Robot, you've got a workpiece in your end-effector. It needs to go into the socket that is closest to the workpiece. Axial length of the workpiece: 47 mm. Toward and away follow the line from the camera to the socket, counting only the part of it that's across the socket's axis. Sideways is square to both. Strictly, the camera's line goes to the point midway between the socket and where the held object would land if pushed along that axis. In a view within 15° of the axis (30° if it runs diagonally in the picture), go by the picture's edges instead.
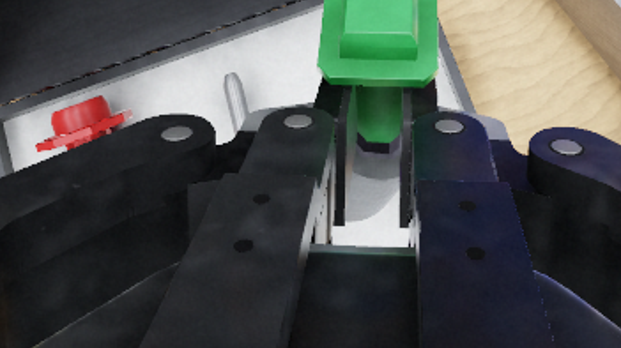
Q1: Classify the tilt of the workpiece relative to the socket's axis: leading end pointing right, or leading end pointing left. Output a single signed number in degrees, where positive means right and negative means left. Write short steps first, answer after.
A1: Leading end at (380, 117)
30 mm back along its center line: (379, 51)
If it were straight, that would be at (407, 69)
The difference has a component of 33.2 px left
At about 4.82 px/mm, that's 33.2 / 4.82 = 6.9 mm
Its rear end leans asin(6.9 / 30) = 13° that way, so its leading end points right
Final answer: 13
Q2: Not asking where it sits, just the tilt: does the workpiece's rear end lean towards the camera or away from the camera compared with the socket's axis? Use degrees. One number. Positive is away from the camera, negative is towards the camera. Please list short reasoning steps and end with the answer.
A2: Leading end at (380, 117)
30 mm back along its center line: (379, 51)
If it were straight, that would be at (407, 69)
The difference has a component of 3.5 px away from the camera
At about 4.35 px/mm, that's 3.5 / 4.35 = 0.8 mm
Its rear end leans asin(0.8 / 30) = 2° that way, so its leading end points towards the camera
Final answer: 2
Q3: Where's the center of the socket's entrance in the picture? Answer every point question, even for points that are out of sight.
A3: (379, 120)
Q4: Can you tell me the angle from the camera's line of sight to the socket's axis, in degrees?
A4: 21°
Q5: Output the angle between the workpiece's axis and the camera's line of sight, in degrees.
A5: 27°
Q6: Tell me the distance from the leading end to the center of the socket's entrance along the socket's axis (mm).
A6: 2.5 mm
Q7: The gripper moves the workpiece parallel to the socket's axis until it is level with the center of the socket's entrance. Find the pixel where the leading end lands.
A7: (378, 120)
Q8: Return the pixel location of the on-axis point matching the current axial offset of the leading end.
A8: (381, 116)
